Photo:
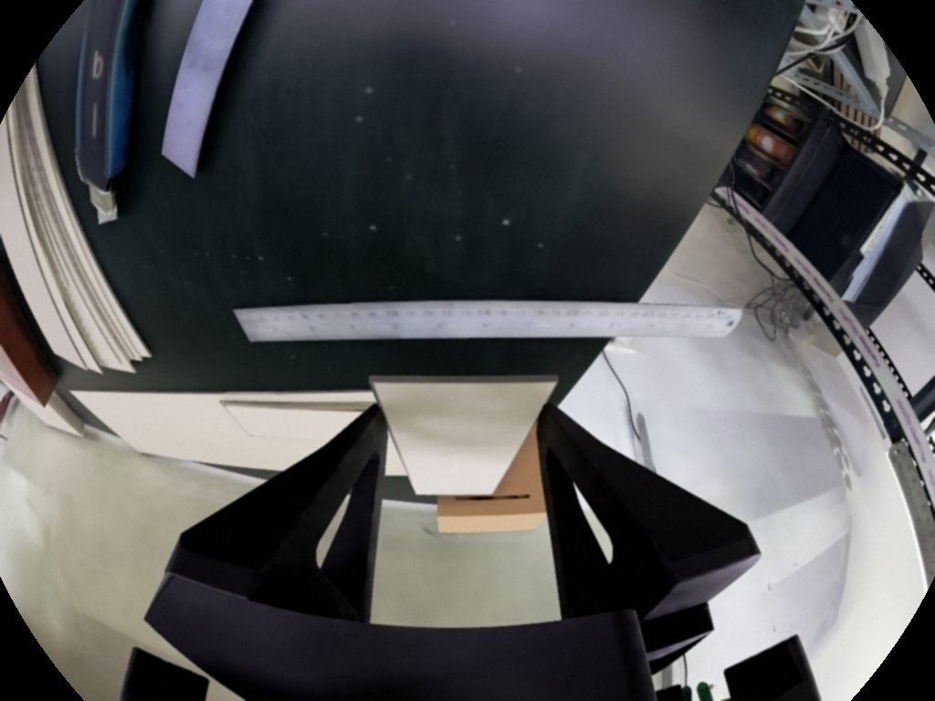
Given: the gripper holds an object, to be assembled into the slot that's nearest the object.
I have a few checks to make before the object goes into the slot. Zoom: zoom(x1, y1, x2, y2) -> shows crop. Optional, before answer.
zoom(370, 280, 630, 540)
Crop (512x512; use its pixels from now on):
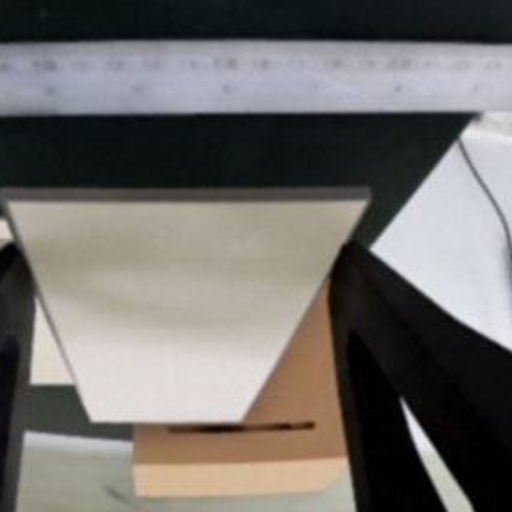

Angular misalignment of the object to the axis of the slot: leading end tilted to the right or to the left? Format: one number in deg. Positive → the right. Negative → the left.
-2

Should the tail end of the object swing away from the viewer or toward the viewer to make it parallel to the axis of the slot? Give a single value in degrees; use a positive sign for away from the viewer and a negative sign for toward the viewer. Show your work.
If it were straight, the object would be seen about 18° from end-on
It's seen about 11° from end-on
Its tail end leans 18 - 11 = 7° toward the viewer, so its leading end points away from the viewer
Answer: 7
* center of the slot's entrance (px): (242, 428)
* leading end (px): (166, 420)
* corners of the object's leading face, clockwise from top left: (91, 416), (240, 416), (240, 421), (91, 422)
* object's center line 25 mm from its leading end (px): (167, 405)
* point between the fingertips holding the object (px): (181, 270)
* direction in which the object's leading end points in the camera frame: [-0.05, 0.55, 0.83]
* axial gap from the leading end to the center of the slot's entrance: 4.2 mm
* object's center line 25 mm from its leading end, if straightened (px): (168, 395)
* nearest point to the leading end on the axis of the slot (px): (243, 424)
